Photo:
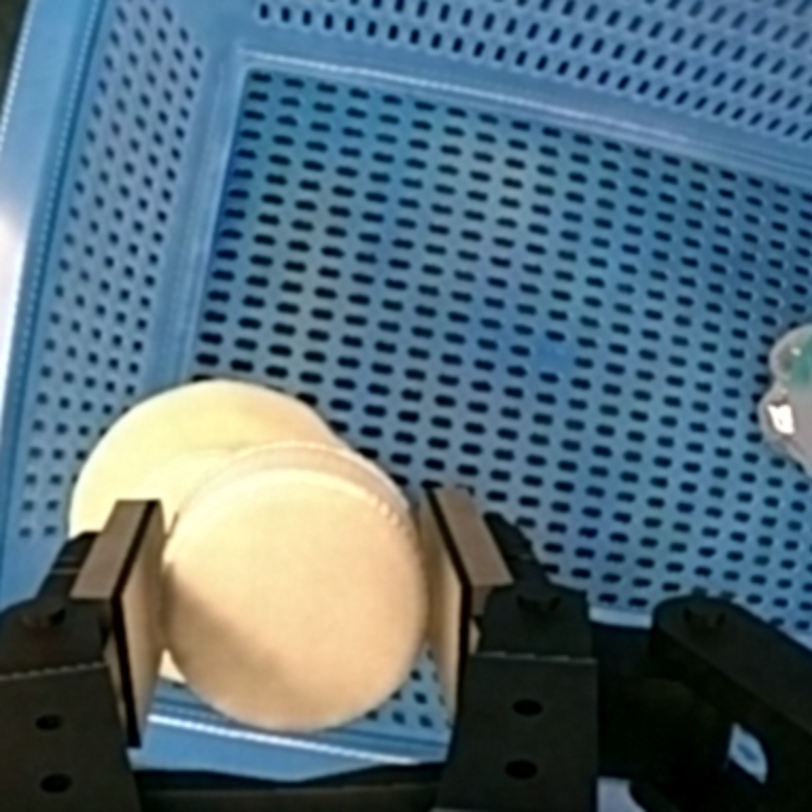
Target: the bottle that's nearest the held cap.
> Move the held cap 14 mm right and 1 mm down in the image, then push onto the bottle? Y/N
No. That move goes the wrong way. Swing the held cap's back end 10.9° up in the image, pivoting on its leading end. Move the held cap 14 mm left and 1 mm down in the image. Then guide it straight on.
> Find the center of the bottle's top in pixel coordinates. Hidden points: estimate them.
[212, 556]
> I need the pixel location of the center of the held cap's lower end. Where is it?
[293, 563]
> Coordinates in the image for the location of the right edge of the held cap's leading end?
[422, 562]
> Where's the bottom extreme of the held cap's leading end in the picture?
[294, 680]
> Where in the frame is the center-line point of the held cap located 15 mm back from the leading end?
[293, 596]
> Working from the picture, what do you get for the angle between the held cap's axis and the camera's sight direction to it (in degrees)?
18.5
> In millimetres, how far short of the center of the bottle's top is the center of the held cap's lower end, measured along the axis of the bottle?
Hard to tell from nearly end-on: about 18 to 37 mm. A side view would settle it.
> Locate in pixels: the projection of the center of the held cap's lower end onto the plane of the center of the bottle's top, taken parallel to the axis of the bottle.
[292, 548]
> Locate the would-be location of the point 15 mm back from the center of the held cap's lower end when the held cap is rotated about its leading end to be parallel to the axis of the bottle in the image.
[295, 577]
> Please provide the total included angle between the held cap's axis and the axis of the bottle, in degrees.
10.9
